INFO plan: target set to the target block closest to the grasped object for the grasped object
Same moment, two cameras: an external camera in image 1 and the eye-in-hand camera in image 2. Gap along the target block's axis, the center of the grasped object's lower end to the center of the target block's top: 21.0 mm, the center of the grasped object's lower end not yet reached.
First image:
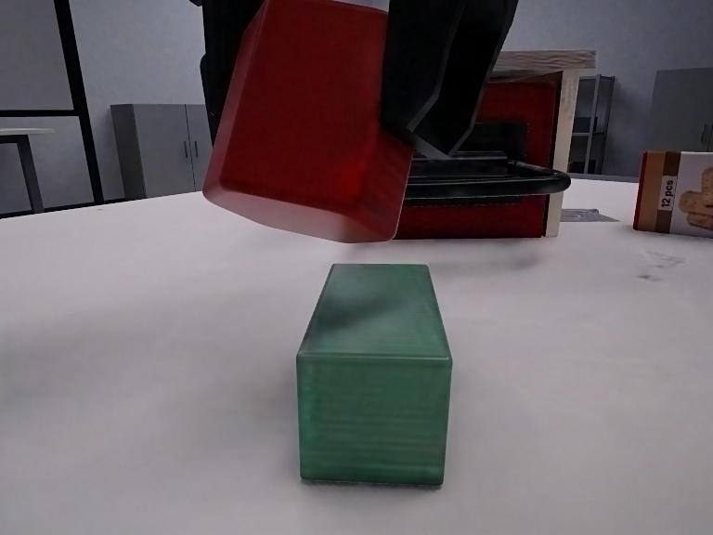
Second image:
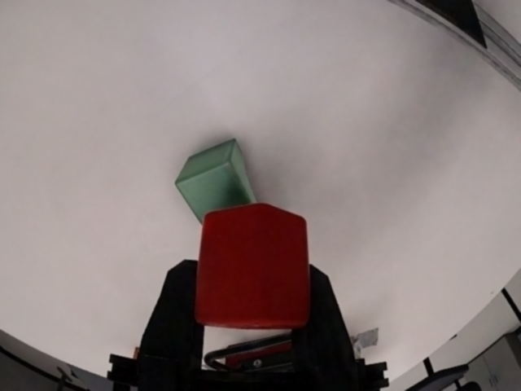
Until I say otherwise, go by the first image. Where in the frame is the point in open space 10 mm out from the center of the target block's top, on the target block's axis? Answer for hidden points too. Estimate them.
(377, 259)

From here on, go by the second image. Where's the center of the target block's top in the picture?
(228, 220)

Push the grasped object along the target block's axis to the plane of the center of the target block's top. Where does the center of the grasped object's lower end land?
(254, 198)

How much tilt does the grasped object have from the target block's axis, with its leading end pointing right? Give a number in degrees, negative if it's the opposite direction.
-1

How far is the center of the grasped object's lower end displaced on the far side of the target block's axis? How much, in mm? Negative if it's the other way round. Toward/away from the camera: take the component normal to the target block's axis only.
-14.8

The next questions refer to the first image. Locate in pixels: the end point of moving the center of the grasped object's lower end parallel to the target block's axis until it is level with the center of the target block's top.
(302, 308)

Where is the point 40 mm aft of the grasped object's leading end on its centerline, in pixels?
(337, 55)

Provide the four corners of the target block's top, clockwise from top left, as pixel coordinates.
(330, 262), (428, 262), (455, 358), (295, 355)

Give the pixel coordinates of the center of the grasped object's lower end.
(297, 221)

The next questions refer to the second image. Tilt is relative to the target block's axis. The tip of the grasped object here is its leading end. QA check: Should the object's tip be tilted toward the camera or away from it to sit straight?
The tip should be tilted 27° away from the camera.

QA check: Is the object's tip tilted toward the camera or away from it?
The tip is tilted 27° toward the camera.

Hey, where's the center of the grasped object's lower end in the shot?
(254, 225)

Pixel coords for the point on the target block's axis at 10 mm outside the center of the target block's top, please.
(226, 233)

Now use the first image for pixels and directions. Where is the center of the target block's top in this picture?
(377, 298)

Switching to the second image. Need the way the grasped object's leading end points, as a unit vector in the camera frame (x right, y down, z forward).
[0.02, -0.86, 0.51]

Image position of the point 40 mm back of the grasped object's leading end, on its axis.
(251, 325)

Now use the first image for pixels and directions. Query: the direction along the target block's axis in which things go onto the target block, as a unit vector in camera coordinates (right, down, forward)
[0.01, 0.95, 0.31]

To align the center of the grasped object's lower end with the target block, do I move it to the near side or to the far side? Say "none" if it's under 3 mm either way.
Far side
